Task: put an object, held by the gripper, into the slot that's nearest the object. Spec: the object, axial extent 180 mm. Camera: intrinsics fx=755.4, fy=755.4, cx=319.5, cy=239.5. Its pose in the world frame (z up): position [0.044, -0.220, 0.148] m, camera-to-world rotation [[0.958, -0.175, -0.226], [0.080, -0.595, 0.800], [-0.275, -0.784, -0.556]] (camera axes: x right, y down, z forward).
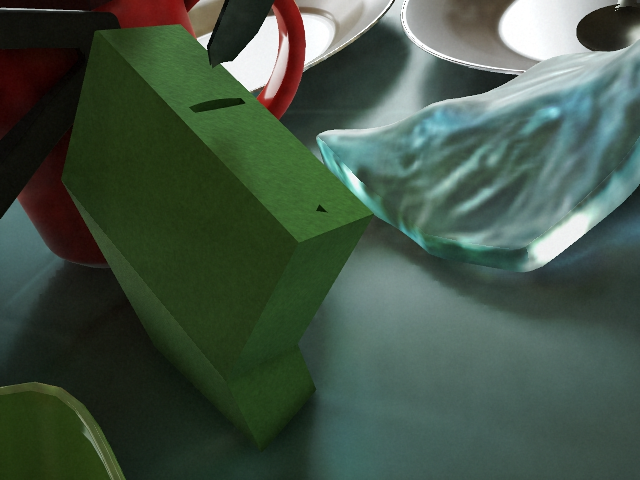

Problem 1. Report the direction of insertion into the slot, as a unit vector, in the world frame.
[-0.62, 0.05, -0.78]
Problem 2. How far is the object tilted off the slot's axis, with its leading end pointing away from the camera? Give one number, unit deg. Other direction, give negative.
19
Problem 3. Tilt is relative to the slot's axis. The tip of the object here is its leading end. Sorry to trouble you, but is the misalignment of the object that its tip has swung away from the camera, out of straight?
Yes
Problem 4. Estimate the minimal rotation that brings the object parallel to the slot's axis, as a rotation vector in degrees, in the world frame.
[-15, -5, 11]
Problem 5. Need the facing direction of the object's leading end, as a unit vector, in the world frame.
[-0.65, 0.36, -0.67]
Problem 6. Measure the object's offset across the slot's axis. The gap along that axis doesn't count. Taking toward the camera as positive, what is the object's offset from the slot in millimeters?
-7.3 mm
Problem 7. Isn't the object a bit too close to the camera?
No
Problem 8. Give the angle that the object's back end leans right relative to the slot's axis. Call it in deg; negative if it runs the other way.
4
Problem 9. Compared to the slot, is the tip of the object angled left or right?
Left.
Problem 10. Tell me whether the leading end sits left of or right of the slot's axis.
Left
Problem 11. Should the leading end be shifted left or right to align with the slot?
Right
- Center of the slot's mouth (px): [217, 104]
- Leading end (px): [220, 62]
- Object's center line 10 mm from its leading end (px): [234, 35]
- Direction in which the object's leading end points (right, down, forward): [-0.41, 0.43, 0.81]
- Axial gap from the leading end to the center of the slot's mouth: 6.3 mm
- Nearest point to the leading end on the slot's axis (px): [225, 81]
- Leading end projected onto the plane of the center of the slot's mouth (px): [212, 84]
